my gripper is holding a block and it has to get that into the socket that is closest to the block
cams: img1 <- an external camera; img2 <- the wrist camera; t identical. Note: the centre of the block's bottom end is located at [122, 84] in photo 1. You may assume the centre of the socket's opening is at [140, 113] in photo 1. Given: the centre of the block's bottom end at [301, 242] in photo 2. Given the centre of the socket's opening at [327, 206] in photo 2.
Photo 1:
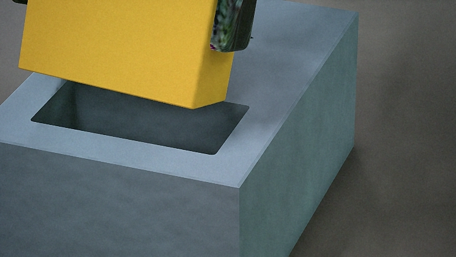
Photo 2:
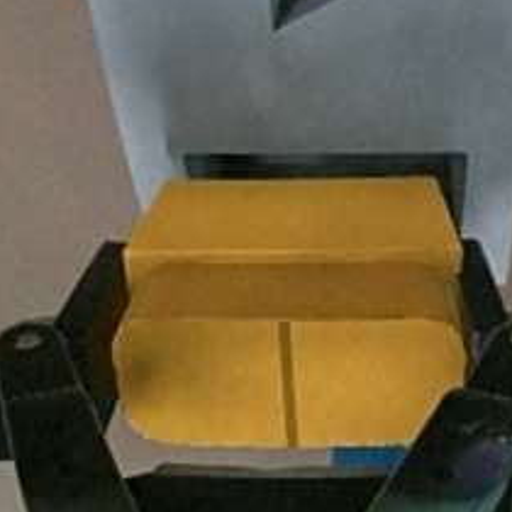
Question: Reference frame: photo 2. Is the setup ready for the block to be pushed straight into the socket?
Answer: No. Tilt the block's back end 22° to the far side, pivoting on its leading end. Move the block 5.4 mm right and 1.8 mm to the near side. Then slide it straight in.
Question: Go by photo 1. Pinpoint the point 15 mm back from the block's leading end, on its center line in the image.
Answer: [130, 39]
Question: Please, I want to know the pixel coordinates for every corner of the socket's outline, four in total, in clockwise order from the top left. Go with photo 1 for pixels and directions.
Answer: [72, 74], [250, 106], [214, 155], [28, 120]
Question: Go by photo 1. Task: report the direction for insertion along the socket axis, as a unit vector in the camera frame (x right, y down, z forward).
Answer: [0.01, 0.87, 0.50]
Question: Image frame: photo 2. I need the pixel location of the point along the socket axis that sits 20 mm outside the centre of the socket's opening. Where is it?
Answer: [323, 270]
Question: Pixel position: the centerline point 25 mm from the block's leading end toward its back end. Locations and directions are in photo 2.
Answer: [296, 295]
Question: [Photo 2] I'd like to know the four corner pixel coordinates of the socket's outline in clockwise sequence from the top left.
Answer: [182, 153], [468, 151], [459, 251], [204, 251]
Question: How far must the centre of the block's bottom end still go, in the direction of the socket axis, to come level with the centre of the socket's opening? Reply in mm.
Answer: 10.4 mm
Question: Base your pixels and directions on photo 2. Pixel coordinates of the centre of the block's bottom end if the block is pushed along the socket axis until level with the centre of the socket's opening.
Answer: [304, 210]
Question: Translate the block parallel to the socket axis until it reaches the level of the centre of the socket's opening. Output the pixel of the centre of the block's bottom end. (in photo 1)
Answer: [123, 112]
